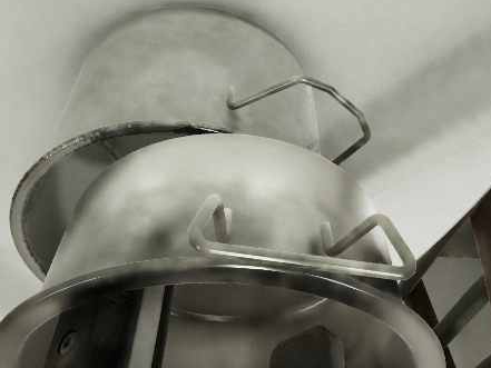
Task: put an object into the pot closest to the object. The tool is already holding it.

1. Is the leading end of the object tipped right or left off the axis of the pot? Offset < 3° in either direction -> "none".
none
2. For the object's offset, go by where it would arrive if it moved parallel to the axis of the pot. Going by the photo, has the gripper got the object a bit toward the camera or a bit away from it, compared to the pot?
A bit toward the camera, 10.1 mm.
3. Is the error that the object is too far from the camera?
No
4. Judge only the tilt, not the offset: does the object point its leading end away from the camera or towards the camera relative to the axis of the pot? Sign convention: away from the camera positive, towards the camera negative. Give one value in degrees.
-1
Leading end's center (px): (230, 239)
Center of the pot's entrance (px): (180, 249)
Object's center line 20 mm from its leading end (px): (226, 300)
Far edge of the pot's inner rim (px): (176, 328)
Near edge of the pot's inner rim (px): (186, 135)
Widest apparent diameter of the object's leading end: 294 px
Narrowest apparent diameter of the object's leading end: 185 px
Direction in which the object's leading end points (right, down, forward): [-0.03, -0.68, 0.73]
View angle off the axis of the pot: 52°
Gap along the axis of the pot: 2.8 mm
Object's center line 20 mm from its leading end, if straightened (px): (226, 299)
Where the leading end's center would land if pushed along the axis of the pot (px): (230, 231)
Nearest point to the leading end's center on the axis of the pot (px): (179, 257)
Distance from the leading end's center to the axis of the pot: 17.2 mm
